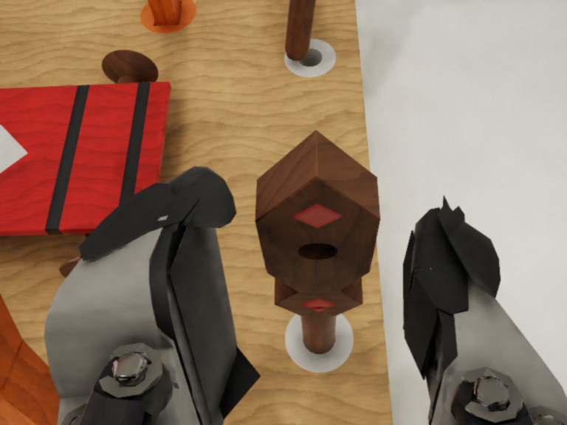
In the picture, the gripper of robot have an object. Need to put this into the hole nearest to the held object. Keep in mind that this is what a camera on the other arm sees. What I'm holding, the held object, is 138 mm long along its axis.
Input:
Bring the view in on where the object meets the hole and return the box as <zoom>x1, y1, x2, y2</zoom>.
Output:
<zoom>230, 0, 340, 110</zoom>
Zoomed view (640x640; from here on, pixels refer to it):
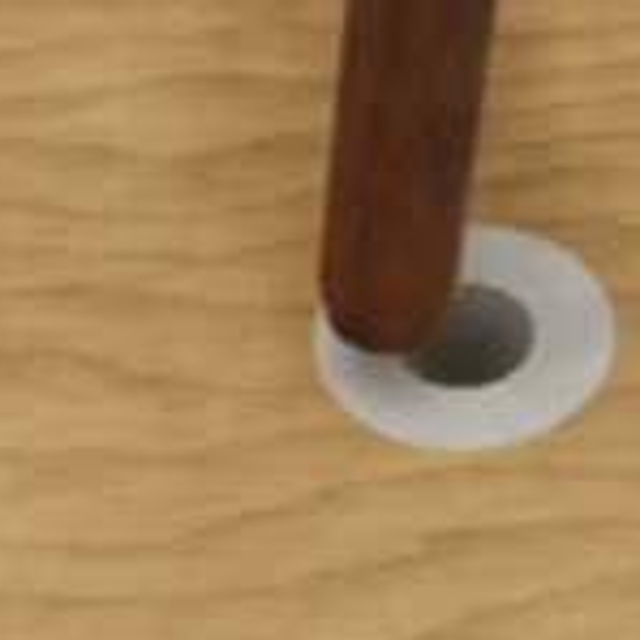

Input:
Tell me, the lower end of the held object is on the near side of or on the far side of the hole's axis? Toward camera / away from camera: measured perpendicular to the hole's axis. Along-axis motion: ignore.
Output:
Near side

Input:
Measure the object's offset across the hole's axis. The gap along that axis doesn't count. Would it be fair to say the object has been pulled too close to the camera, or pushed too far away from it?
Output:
pulled

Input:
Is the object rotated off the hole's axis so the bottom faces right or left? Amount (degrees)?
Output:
Left, 8°

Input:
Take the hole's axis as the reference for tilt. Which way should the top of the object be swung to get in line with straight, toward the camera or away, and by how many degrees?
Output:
Toward the camera, 7°

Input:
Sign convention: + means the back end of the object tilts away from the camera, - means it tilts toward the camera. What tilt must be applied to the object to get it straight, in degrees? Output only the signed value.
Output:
-7

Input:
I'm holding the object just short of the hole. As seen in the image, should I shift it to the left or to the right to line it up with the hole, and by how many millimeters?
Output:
To the right, 6.4 mm

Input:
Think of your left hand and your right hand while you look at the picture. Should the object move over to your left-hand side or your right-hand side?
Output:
It should move over to the right-hand side.
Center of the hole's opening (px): (464, 335)
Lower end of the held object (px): (382, 321)
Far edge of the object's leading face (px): (380, 282)
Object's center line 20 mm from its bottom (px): (409, 101)
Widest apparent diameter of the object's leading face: 121 px
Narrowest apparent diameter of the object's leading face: 77 px
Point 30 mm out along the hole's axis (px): (456, 32)
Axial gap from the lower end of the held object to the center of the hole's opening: 3.5 mm
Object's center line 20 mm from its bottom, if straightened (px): (371, 123)
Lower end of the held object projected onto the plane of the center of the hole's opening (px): (384, 352)
